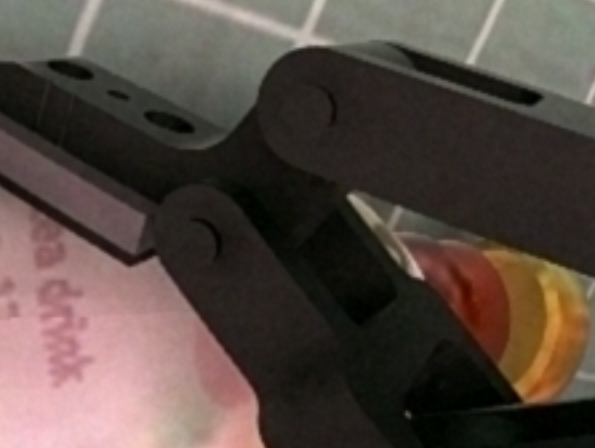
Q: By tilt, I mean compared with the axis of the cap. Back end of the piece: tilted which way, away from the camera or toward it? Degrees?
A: Toward the camera, 5°
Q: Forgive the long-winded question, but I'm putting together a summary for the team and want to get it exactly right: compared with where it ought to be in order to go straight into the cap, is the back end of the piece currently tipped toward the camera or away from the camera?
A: Toward
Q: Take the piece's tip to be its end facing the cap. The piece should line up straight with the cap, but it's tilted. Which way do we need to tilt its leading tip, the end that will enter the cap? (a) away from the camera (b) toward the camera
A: b
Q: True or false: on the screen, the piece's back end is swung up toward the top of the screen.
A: False
